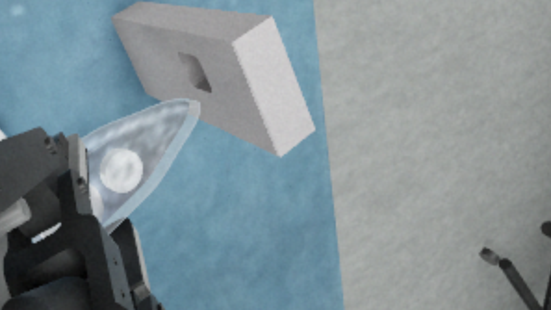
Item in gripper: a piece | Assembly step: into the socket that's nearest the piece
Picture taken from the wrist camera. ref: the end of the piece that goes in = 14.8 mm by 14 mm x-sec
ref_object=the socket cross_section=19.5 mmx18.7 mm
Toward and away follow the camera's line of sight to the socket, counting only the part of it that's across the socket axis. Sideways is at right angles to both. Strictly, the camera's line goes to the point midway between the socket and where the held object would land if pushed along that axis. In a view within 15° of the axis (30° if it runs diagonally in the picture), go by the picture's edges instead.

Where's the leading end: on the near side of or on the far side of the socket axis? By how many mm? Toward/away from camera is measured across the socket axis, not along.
Hard to tell from this view: somewhere between 7.0 mm to the near side and 3.0 mm to the far side. I'd look again from closer, or from another side.
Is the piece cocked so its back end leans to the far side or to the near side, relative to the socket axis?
Near side
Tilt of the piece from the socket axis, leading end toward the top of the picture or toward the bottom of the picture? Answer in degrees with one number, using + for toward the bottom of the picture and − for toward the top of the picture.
-4.6
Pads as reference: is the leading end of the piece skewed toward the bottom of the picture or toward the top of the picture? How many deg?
Down, 0.4 deg
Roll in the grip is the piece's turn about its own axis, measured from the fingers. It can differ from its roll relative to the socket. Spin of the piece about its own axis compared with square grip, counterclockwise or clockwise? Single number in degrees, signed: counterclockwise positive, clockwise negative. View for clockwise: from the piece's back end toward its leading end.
0.5
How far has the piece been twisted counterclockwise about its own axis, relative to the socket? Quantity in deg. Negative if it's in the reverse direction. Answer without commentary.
3.7
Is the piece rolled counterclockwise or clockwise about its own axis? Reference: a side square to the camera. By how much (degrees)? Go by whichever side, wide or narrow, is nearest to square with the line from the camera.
Clockwise, 26.4 deg
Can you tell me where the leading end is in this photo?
(193, 101)
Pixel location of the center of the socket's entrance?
(194, 72)
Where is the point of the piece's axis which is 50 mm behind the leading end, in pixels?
(104, 175)
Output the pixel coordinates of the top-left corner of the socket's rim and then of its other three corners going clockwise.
(176, 50), (197, 56), (214, 94), (192, 86)
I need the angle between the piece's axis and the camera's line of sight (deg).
64.9 deg
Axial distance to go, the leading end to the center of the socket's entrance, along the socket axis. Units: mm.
10.1 mm
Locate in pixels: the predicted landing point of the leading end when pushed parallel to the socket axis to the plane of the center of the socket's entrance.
(210, 89)
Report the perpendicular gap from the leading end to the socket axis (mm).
11.1 mm
